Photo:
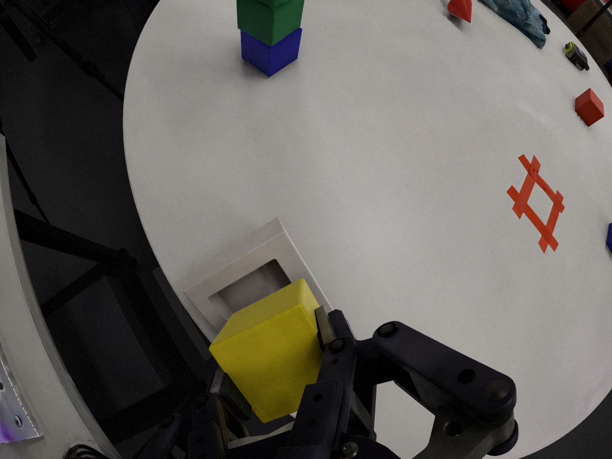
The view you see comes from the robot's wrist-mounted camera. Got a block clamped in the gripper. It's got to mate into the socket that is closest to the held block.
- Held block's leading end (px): (287, 330)
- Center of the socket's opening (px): (261, 307)
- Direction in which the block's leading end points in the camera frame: [0.00, -0.06, 1.00]
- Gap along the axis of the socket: 21 mm
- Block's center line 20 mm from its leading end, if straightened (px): (293, 352)
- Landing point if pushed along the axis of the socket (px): (281, 311)
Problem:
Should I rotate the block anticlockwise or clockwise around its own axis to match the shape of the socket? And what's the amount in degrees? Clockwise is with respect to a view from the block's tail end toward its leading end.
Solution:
1° anticlockwise
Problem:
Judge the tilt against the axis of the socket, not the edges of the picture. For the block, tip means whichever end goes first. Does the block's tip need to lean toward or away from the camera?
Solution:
It needs to lean toward the camera.
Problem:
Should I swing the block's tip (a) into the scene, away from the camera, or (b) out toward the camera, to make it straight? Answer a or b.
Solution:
b
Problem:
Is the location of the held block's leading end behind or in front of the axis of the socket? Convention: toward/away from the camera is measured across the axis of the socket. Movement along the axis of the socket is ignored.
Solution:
Behind
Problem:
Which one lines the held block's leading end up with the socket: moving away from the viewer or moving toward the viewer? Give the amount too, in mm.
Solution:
7 mm toward
